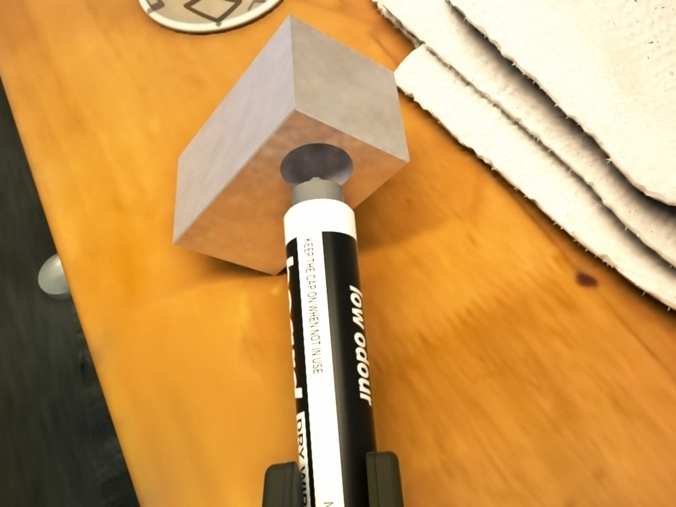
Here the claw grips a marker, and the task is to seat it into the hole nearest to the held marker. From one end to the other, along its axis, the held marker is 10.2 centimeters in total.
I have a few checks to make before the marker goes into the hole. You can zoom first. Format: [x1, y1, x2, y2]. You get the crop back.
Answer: [120, 80, 520, 480]
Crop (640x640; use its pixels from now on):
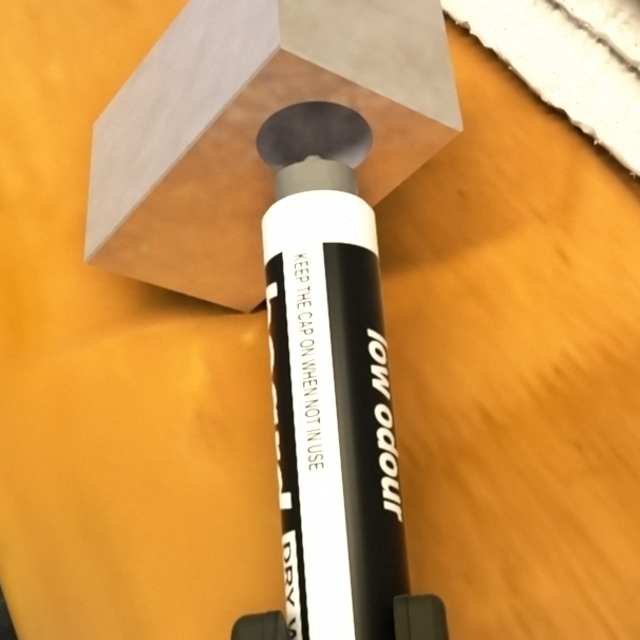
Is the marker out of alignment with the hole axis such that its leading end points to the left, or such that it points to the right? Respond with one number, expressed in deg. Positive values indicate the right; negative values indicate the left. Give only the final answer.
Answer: 0
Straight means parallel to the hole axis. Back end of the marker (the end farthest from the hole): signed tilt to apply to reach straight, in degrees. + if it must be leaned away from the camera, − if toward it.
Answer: -11°
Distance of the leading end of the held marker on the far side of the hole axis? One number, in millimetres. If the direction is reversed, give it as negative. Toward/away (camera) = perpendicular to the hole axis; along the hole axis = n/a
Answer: 3.1
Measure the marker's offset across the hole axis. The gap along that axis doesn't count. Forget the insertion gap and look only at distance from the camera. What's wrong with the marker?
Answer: Too far from the camera.
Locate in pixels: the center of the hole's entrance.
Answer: [314, 142]
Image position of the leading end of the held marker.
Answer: [313, 156]
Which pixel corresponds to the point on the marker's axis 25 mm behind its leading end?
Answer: [325, 298]
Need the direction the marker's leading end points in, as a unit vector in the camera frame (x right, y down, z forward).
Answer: [-0.08, -0.92, 0.38]
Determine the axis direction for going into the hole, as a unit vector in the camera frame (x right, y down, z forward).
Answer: [-0.08, -0.84, 0.54]
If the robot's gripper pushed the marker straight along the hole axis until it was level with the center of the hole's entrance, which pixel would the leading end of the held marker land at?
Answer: [313, 154]
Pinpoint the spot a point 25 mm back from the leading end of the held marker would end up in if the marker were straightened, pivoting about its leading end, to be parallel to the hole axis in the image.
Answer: [323, 284]
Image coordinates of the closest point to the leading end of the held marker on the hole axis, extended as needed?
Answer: [314, 144]
